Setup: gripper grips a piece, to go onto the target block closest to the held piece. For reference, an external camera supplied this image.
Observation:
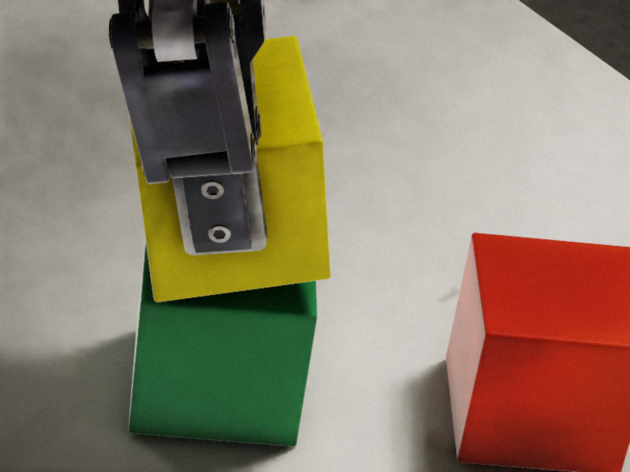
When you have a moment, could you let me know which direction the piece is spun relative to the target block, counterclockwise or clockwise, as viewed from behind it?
Counterclockwise
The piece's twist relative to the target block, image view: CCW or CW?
CCW
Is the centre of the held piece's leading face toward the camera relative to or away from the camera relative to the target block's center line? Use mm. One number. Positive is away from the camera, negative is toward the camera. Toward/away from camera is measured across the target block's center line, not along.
0
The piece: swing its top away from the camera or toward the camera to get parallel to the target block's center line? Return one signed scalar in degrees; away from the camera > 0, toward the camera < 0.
+5
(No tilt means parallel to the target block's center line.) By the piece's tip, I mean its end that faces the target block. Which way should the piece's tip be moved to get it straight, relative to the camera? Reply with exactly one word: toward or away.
toward
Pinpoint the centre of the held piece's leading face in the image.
(232, 234)
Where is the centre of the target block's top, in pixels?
(230, 256)
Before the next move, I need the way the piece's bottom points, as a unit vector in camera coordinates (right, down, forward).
[0.05, 0.75, 0.65]
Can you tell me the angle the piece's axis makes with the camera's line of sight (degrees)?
49°
